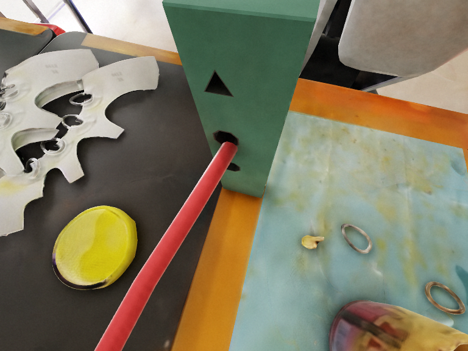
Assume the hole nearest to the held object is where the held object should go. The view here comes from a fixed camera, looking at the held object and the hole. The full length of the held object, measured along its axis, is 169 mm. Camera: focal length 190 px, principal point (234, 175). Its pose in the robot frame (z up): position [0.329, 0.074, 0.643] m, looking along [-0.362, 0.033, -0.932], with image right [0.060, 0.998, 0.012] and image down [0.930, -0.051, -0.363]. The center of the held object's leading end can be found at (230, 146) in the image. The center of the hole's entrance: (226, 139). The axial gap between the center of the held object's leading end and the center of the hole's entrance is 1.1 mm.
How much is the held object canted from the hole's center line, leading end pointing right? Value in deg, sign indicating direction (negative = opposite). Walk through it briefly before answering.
Leading end at (230, 146)
50 mm back along its center line: (186, 230)
If it were straight, that would be at (200, 235)
The difference has a component of 15.7 px left
At about 2.14 px/mm, that's 15.7 / 2.14 = 7.3 mm
Its tail end leans asin(7.3 / 50) = 8° that way, so its leading end points right
=> 8
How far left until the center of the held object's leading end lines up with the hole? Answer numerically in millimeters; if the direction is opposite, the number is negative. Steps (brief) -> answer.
Leading end at (230, 146), hole at (226, 139)
Gap along the axis ≈ 1.1 mm
Pushed straight in, it lands at (231, 144)
Its miss has a component of 6.5 px right
Scale that way ≈ 1.81 px/mm
Offset = 6.5 / 1.81 = 3.6 mm
=> 3.6
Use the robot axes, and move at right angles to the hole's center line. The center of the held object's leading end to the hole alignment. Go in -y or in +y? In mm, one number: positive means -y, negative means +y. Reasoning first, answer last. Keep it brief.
Move right ≈ -3.6 mm, along [0.32, 0.93, -0.18]
Move away from the camera ≈ -3.7 mm, along [-0.06, -0.17, -0.98]
y: -3.6 × 0.93 + -3.7 × -0.17 = -2.7 mm
=> 2.7
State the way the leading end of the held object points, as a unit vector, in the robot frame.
[-0.88, 0.47, -0.01]
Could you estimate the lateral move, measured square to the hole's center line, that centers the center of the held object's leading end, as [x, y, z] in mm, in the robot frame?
[-1.0, -2.7, 4.3]
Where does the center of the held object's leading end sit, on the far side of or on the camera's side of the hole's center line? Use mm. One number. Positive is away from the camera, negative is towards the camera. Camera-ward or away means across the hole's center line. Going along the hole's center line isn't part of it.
3.7
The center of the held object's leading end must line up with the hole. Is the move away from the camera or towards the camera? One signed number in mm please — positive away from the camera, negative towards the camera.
-3.7
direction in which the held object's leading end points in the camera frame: [0.41, -0.84, 0.35]
